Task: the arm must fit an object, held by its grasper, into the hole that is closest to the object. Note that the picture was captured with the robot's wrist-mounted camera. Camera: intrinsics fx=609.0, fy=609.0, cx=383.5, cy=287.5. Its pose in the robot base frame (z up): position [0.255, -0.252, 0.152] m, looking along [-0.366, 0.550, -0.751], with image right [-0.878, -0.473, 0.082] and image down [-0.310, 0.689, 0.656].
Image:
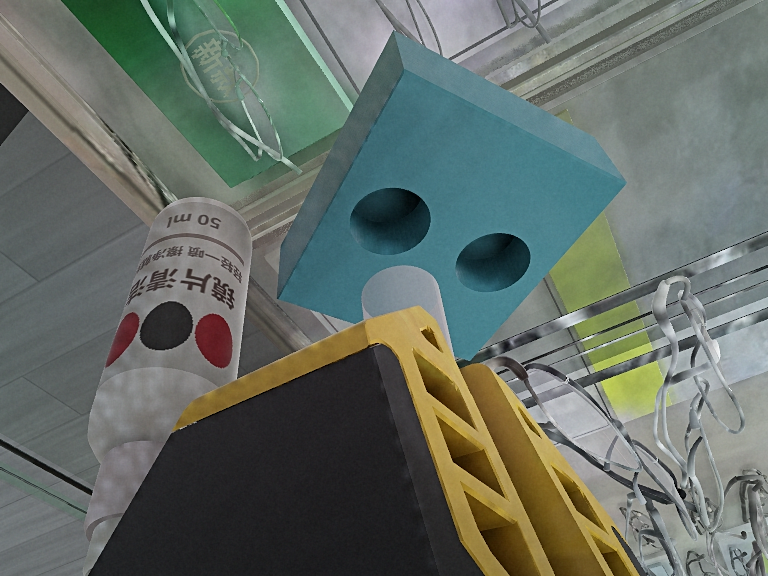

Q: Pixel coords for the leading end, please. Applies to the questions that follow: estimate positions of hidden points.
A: [400, 295]

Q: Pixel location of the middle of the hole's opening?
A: [390, 222]

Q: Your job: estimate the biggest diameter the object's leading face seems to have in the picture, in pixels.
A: 78 px

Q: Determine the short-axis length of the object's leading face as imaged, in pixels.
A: 58 px

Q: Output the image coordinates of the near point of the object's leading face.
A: [395, 266]

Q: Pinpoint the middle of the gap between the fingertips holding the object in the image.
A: [430, 347]

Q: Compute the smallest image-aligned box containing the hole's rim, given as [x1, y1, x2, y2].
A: [349, 187, 430, 255]

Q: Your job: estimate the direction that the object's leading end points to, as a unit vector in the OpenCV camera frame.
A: [-0.09, -0.65, 0.75]

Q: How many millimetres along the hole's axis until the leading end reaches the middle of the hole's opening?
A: 32.7 mm

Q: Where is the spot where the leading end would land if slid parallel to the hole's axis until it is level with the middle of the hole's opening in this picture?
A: [387, 208]

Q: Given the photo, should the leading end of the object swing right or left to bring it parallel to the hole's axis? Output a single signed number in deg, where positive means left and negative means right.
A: 0

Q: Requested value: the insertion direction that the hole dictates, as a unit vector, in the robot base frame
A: [0.00, 0.00, -1.00]

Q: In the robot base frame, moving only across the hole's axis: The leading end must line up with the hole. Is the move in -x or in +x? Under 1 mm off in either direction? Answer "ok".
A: -x

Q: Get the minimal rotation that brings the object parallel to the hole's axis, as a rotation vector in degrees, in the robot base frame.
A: [0, 0, 0]

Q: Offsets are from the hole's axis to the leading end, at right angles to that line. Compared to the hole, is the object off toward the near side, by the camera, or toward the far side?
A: Toward the near side, 4.4 mm.

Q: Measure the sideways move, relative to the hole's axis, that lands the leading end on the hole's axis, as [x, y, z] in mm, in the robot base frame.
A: [-2.8, 3.4, 0.0]
